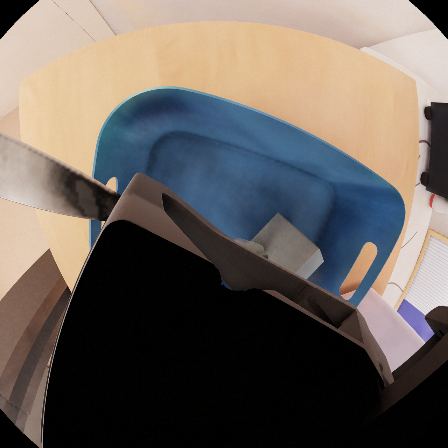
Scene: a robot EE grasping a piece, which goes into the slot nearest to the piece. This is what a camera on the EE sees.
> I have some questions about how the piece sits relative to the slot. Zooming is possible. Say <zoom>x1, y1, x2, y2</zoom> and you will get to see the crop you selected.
<zoom>200, 220, 300, 320</zoom>
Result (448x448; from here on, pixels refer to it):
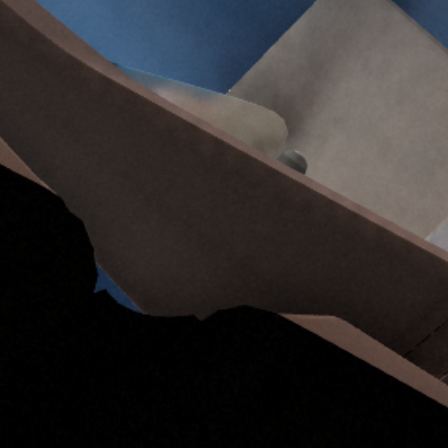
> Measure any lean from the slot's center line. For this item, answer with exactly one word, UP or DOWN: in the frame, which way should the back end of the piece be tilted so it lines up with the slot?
UP
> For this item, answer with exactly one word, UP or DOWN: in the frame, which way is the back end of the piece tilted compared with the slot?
DOWN
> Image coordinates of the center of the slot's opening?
[269, 188]
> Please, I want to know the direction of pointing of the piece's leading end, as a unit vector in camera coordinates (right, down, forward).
[0.53, 0.24, 0.82]
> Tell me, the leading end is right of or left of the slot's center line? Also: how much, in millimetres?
right, 0.6 mm
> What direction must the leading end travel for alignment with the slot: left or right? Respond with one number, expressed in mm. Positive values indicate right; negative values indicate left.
-0.6
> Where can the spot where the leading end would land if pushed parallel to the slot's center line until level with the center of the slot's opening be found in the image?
[270, 152]
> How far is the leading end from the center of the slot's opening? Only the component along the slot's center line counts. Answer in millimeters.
0.8 mm
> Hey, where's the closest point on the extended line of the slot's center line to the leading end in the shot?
[267, 187]
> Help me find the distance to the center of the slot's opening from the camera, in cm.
15.8 cm
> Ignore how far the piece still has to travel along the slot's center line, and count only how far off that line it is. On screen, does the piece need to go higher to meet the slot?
No
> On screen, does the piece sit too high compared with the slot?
Yes
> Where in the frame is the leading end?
[268, 151]
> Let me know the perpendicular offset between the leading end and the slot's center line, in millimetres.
6.5 mm
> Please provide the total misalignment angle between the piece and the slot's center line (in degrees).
9°
